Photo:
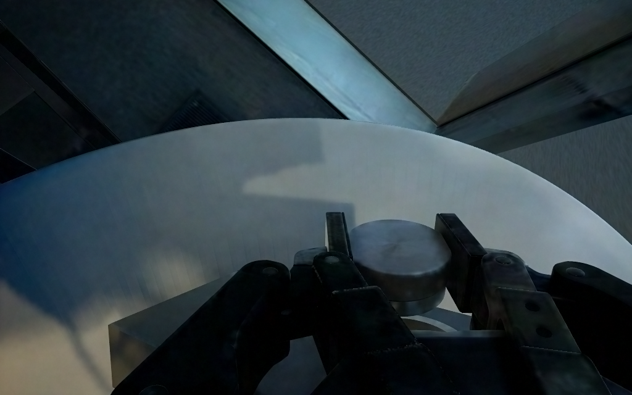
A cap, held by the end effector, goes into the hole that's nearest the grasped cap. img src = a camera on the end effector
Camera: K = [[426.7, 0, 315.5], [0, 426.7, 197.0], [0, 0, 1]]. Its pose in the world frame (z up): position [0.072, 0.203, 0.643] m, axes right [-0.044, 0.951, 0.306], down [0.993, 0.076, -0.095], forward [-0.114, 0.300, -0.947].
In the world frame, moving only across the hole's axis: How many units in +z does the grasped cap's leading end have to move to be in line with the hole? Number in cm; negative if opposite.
+0.55
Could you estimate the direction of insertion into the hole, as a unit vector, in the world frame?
[0.95, 0.11, -0.28]
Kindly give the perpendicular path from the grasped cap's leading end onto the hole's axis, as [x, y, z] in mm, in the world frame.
[1.2, 3.5, 5.5]
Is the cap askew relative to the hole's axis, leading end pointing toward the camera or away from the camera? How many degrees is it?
Away, 14 degrees
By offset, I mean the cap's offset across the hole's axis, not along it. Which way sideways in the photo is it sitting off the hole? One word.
left
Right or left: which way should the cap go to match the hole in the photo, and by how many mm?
Right, 5.8 mm
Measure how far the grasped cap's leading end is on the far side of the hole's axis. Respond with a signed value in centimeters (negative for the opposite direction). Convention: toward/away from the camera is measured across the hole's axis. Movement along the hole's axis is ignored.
+0.32
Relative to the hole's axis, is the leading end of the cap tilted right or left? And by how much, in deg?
0 degrees
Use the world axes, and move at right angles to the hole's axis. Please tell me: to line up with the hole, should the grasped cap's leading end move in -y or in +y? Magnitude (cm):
+y, 0.35 cm
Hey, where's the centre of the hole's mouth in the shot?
(405, 342)
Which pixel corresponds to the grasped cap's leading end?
(393, 283)
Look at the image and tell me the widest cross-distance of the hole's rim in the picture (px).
110 px
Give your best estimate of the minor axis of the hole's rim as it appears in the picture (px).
54 px
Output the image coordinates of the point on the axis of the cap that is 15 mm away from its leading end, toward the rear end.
(396, 250)
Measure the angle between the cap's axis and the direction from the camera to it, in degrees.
54 degrees
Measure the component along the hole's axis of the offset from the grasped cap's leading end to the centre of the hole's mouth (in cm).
2.20 cm
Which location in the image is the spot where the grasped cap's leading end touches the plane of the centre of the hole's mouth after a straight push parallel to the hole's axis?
(390, 336)
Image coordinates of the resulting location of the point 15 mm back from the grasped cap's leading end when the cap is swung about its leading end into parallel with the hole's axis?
(396, 245)
